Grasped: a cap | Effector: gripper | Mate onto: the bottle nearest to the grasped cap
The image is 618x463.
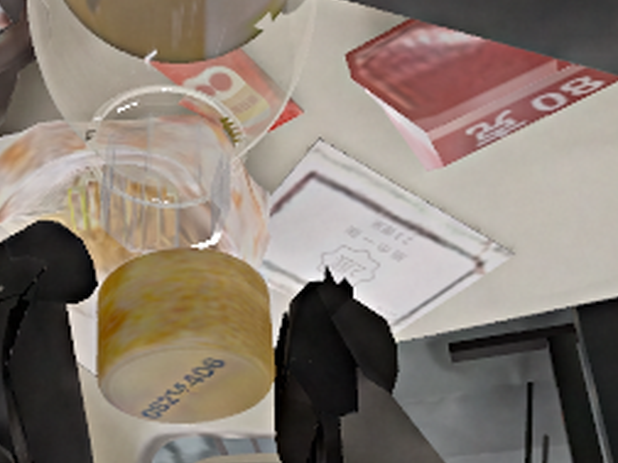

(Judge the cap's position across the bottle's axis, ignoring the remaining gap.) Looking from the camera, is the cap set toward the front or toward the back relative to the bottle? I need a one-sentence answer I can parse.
It is set toward the back.
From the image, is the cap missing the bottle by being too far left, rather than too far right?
No
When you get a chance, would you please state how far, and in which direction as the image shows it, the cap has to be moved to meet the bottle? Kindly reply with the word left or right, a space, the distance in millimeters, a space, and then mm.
left 4 mm
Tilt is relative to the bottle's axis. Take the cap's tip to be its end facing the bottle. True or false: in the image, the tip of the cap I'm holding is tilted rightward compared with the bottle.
False
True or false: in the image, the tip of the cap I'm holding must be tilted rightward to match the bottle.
True
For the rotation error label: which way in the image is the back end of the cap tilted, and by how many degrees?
Right, 3°
